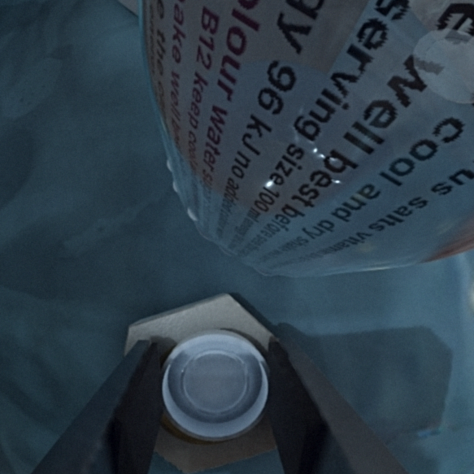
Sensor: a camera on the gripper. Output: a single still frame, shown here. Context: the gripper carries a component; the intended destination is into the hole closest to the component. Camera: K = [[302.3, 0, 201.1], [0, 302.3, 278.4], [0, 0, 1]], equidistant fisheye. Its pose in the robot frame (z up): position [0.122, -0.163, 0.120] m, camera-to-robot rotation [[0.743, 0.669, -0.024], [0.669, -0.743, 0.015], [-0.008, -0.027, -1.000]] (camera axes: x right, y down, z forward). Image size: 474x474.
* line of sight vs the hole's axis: 20°
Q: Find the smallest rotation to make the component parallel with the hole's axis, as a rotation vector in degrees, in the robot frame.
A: [-1, 1, 0]
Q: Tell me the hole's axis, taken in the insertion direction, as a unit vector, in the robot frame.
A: [0.00, 0.00, -1.00]
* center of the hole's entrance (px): x=205, y=394
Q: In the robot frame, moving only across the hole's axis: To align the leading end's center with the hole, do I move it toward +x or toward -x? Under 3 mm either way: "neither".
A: neither
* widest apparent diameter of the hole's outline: 107 px
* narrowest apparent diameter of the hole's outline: 98 px
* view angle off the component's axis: 17°
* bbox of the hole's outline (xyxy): [152, 342, 259, 441]
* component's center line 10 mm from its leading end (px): x=215, y=388
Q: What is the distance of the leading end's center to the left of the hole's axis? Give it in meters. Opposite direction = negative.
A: -0.0033
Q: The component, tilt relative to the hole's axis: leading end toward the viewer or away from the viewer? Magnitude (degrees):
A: away, 1°
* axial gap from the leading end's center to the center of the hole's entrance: 0.0006 m
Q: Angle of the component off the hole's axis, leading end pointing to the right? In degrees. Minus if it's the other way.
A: 2
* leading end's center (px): x=214, y=379
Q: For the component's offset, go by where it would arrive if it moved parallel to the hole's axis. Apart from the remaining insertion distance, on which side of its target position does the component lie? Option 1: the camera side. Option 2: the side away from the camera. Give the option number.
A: 1
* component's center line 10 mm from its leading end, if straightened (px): x=216, y=389
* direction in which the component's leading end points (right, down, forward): [0.03, 0.04, 1.00]
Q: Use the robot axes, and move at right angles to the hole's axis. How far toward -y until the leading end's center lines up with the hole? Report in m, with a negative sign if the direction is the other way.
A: 0.0063
